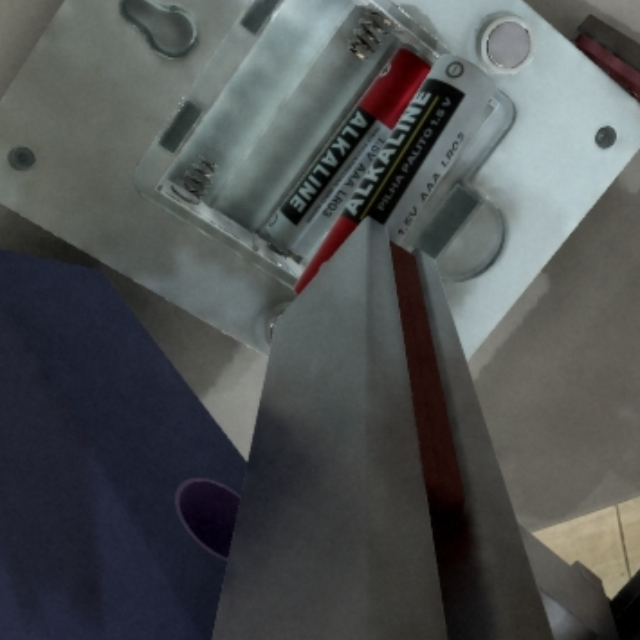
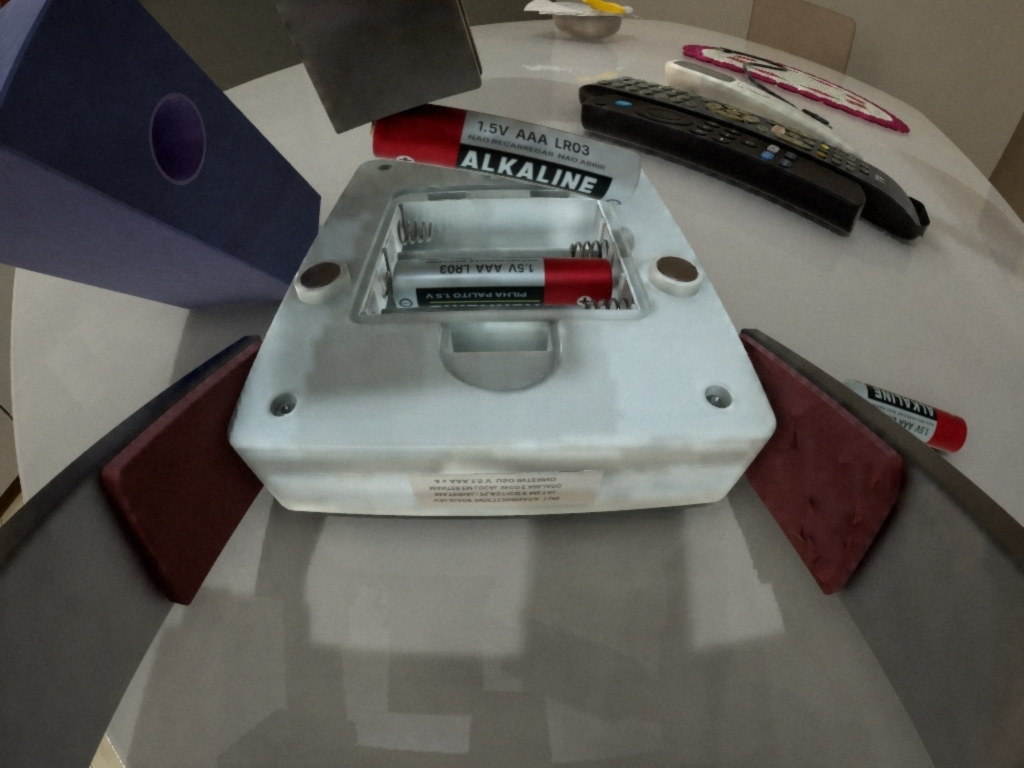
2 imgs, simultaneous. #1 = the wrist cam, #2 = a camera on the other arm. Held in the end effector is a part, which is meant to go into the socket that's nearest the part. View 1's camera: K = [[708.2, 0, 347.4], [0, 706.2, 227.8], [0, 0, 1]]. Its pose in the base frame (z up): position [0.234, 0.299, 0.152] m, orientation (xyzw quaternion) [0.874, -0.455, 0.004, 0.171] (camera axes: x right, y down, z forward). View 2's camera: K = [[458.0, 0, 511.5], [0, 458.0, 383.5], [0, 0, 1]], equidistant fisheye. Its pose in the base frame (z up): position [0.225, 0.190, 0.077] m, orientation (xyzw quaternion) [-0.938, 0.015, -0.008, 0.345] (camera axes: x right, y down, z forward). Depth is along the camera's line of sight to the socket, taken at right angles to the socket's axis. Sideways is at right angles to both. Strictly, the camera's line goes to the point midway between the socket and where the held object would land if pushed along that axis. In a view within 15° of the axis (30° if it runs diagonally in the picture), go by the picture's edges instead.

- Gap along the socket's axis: 32.9 mm
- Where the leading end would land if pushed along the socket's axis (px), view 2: (204, 158)
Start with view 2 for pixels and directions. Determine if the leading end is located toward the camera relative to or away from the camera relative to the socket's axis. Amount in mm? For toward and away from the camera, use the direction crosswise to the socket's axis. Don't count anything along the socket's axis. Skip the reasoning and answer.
6.7 mm away
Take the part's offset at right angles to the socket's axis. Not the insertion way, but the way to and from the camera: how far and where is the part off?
6.7 mm too far from the camera
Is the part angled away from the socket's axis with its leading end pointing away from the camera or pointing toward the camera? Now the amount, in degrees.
4° toward
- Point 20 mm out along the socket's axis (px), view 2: (279, 111)
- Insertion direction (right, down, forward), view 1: [-0.59, 0.80, 0.15]
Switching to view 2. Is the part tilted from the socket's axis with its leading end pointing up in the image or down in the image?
Up
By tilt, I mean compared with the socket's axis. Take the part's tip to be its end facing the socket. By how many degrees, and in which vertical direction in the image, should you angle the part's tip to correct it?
13° down
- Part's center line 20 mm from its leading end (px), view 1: (386, 203)
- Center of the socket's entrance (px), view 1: (222, 519)
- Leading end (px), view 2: (372, 127)
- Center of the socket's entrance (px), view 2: (179, 138)
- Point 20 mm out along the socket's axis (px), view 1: (299, 419)
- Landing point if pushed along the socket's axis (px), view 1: (194, 477)
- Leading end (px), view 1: (315, 314)
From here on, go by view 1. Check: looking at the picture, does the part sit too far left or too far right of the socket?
Too far left
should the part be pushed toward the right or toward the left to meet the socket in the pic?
toward the right
